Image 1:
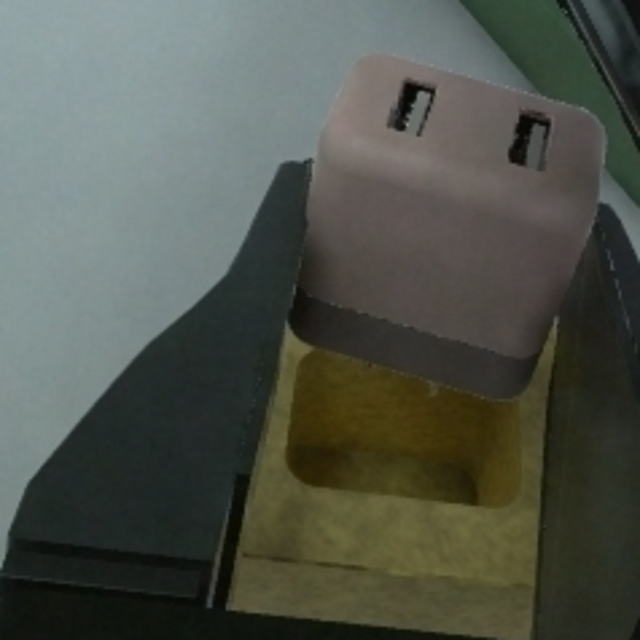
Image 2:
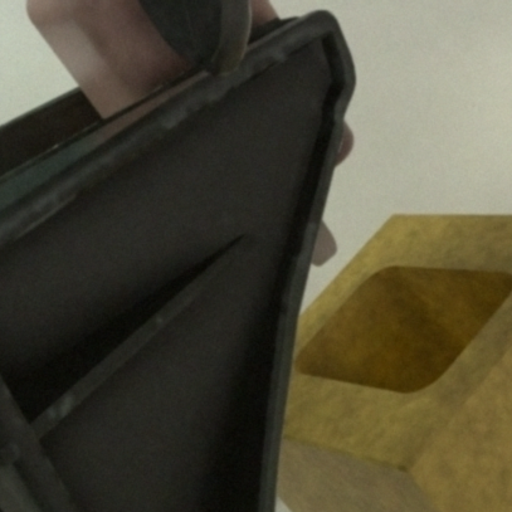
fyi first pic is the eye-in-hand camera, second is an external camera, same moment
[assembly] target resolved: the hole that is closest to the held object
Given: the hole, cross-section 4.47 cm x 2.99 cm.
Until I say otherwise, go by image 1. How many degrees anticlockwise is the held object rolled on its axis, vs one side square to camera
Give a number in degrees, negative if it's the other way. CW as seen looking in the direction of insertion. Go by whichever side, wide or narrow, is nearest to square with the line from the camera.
0

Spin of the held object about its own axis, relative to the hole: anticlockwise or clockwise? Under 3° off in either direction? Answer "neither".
clockwise

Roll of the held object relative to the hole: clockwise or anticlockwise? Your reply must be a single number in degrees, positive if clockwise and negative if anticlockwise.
11

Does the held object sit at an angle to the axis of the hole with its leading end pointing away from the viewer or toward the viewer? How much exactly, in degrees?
3° toward

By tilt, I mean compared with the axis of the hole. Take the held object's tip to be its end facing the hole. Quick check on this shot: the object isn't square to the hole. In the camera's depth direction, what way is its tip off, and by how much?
Toward the camera, 3°

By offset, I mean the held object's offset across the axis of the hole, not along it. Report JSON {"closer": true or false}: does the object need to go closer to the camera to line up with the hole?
{"closer": false}

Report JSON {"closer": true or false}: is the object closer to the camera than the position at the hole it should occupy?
{"closer": true}

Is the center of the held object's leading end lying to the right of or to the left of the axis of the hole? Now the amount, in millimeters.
4.0 mm left

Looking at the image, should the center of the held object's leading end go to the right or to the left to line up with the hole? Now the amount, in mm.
4.0 mm right

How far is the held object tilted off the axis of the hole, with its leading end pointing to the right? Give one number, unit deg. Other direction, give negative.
1

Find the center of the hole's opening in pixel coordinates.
[406, 424]

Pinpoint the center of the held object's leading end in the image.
[399, 376]

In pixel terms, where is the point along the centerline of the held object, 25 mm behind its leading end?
[425, 284]

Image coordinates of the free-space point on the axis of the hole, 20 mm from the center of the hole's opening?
[426, 365]

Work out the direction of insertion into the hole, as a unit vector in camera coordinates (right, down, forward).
[-0.19, 0.74, 0.65]

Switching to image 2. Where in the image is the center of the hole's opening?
[398, 324]

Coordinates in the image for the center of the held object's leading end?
[312, 254]

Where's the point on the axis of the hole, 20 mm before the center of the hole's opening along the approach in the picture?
[338, 242]

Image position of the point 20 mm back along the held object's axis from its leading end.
[250, 163]

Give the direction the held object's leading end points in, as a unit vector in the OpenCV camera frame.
[0.51, 0.74, 0.45]

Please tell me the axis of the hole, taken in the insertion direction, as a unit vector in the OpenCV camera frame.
[0.53, 0.70, 0.47]

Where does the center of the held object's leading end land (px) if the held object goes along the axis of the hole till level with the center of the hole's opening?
[373, 333]

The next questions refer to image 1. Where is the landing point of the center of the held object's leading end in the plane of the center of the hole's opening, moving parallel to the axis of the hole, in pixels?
[381, 435]
